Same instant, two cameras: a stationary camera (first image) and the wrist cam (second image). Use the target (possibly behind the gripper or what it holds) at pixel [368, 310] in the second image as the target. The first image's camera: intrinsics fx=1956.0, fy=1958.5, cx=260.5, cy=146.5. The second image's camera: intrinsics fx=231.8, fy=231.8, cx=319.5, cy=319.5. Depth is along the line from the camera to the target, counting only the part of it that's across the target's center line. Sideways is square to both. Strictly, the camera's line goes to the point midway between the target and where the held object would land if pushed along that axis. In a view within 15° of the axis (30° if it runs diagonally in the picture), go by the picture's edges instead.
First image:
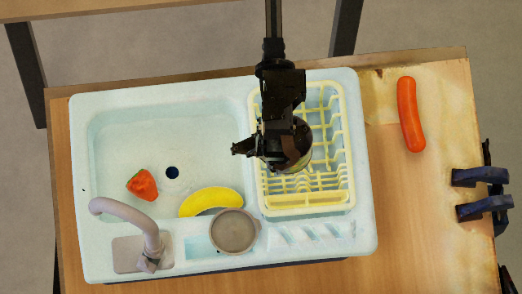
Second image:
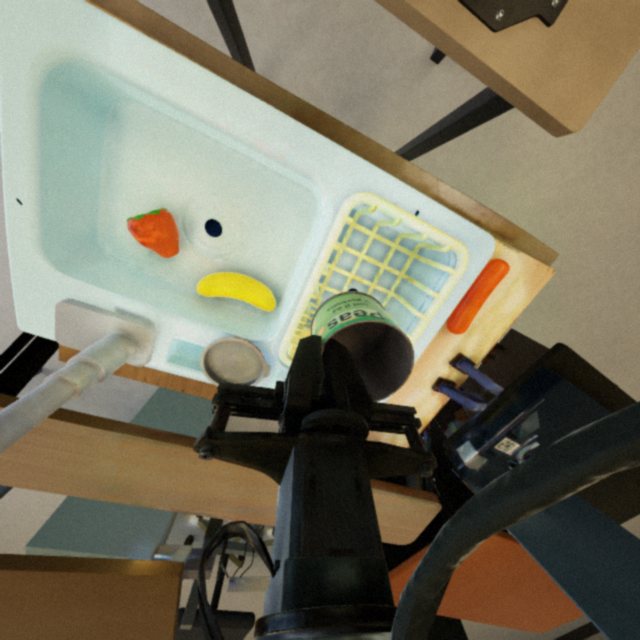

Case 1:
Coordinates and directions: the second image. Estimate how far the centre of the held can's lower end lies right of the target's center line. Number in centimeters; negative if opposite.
-2.29
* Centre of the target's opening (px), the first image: (301, 146)
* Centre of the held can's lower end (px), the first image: (287, 150)
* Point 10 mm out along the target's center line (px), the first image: (301, 144)
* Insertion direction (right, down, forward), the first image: [-0.02, 0.28, 0.96]
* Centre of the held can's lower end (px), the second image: (349, 328)
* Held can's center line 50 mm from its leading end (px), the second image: (363, 361)
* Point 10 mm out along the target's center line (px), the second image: (371, 314)
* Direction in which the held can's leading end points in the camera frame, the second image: [-0.06, -0.40, 0.91]
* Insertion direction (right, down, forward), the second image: [-0.07, -0.41, 0.91]
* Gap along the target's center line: 3.28 cm
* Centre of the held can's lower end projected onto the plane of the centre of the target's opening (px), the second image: (343, 313)
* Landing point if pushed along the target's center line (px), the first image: (286, 157)
